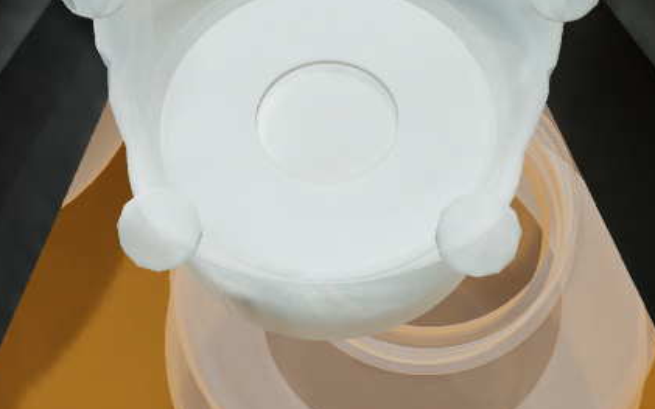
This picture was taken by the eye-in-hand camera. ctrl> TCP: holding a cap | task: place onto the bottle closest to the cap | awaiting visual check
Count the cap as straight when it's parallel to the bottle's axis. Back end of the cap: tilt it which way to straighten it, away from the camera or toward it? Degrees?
Toward the camera, 10°
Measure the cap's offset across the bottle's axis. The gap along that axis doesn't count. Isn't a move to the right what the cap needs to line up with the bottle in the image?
Yes
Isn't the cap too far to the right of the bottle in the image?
No
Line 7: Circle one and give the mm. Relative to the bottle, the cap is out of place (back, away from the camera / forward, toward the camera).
Forward, toward the camera, 1.9 mm
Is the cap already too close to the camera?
Yes
